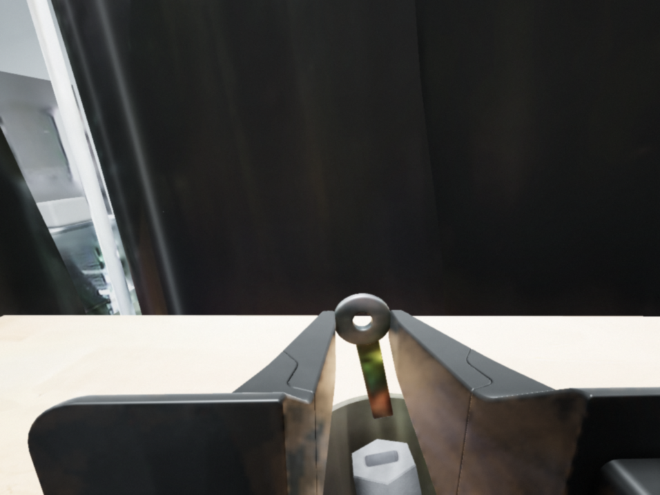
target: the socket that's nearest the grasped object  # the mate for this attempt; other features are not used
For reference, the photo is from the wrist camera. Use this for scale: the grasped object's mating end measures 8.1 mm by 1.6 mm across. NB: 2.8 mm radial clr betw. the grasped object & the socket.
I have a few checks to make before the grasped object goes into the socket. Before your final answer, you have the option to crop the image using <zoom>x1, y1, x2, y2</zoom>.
<zoom>300, 295, 500, 495</zoom>
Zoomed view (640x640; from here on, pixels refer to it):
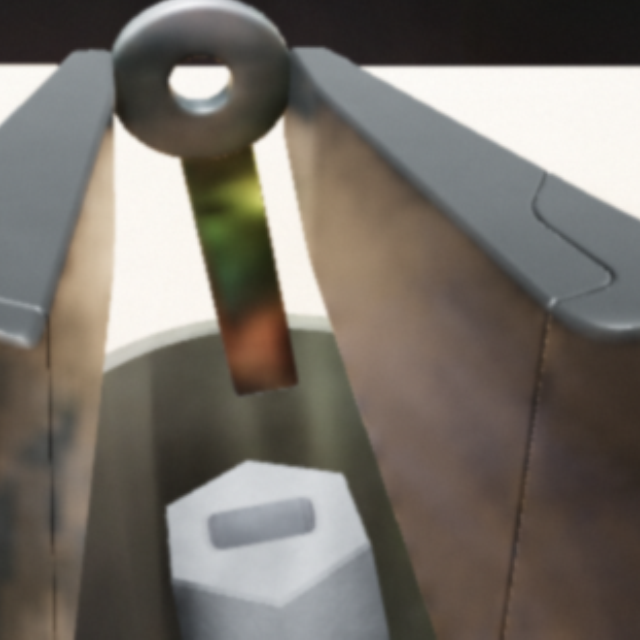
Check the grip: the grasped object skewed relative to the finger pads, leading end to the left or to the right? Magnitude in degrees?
12° right
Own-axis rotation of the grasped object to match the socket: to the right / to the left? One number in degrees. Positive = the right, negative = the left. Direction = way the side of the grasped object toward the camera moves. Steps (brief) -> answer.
Across its leading end, its midline runs from (235, 395) to (299, 383)
Matched to the socket, that would run from (235, 397) to (299, 382)
So it's rolled about 3° to the left
Answer: +3
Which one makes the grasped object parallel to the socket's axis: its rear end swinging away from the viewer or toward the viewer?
Away
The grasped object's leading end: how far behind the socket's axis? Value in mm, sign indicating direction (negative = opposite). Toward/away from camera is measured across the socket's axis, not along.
-4.6
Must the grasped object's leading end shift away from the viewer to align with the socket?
Yes
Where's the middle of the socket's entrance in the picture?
(261, 522)
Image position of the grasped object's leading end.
(267, 389)
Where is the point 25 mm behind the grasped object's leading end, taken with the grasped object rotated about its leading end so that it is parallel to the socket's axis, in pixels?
(227, 186)
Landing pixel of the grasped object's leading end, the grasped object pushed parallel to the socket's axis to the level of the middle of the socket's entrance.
(296, 542)
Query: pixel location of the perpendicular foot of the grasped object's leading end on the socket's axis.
(233, 376)
